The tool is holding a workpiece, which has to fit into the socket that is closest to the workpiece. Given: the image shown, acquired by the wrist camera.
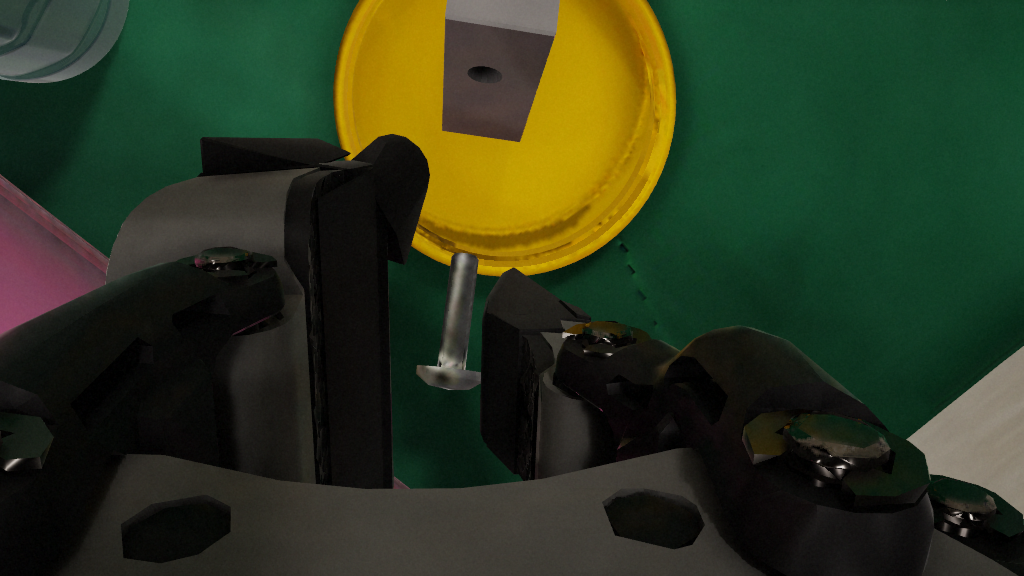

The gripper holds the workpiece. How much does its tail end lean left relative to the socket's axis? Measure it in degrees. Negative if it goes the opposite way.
0
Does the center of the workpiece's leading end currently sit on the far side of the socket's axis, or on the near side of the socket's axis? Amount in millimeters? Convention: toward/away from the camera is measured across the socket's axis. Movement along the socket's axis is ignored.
1.6 mm to the far side
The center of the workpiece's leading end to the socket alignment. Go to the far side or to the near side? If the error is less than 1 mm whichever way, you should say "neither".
Near side
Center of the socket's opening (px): (484, 75)
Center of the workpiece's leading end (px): (465, 255)
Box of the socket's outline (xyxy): [467, 66, 502, 83]
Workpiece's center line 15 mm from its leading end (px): (454, 341)
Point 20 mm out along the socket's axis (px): (471, 180)
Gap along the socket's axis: 33.0 mm
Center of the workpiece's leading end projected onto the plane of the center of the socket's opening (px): (487, 79)
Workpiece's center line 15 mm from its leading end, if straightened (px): (454, 340)
